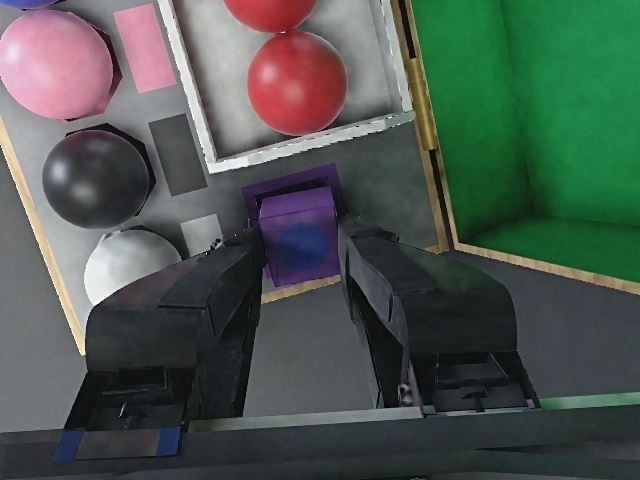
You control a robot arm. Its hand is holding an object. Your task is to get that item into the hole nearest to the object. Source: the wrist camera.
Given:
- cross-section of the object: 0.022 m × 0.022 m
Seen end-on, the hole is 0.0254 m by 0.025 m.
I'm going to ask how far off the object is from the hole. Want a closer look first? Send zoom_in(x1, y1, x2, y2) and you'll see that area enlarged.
zoom_in(210, 140, 400, 330)
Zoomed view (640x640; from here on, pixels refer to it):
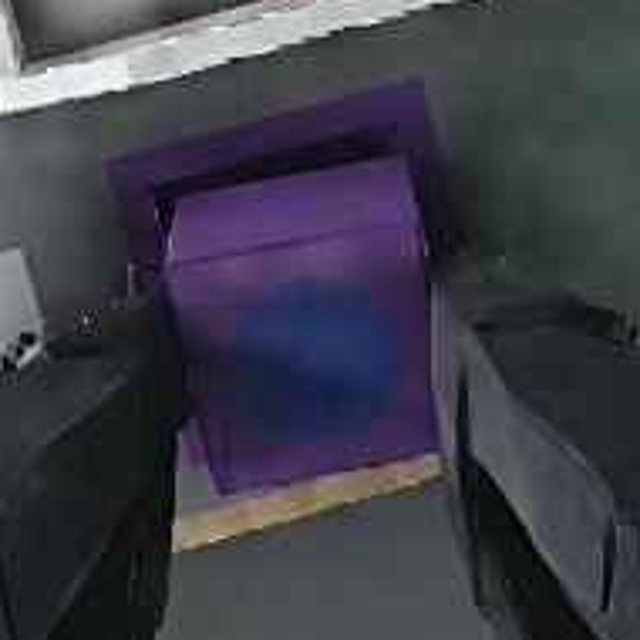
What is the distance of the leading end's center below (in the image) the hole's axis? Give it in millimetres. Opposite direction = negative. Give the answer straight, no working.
-0.1
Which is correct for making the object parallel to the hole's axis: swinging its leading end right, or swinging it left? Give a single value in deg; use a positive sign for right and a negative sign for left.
-5
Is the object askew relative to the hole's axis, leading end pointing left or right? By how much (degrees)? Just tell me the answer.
Right, 5°
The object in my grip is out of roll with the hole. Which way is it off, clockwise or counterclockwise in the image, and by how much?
Clockwise, by 2°.
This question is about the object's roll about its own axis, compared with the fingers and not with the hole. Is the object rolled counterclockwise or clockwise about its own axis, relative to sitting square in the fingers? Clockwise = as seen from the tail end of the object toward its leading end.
Counterclockwise
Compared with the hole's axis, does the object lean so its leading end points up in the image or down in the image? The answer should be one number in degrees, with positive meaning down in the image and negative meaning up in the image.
-8
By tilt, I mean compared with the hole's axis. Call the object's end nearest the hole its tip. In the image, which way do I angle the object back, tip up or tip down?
Tip down
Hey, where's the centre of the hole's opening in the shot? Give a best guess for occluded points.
[304, 275]
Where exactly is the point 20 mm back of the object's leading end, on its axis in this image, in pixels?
[314, 353]
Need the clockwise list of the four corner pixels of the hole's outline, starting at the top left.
[147, 185], [399, 121], [455, 362], [211, 426]
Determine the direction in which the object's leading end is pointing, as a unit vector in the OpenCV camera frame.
[-0.04, -0.34, 0.94]
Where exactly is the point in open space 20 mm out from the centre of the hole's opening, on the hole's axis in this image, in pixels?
[327, 313]
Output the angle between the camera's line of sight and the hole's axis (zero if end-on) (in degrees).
11°
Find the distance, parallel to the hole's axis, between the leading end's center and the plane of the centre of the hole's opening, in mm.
Unclear from nearly end-on: probably 0 to 13 mm. A side view would settle it.
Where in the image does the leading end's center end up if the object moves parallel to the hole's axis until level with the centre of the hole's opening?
[306, 274]
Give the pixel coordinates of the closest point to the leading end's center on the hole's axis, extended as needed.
[309, 283]
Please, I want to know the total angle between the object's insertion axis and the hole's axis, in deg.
10°
